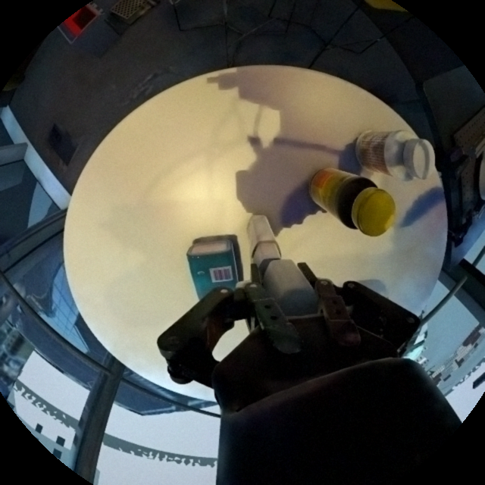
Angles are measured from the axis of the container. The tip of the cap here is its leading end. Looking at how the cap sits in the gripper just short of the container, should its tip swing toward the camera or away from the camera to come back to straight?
Its tip should swing 10° toward the camera.
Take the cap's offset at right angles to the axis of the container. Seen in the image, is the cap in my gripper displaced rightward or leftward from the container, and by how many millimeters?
Rightward, 5.8 mm
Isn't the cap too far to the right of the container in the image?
Yes
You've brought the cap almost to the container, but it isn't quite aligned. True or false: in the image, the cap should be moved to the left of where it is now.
True
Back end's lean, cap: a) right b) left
a
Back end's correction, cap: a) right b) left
b
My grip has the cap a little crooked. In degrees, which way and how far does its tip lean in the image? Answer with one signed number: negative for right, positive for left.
3°
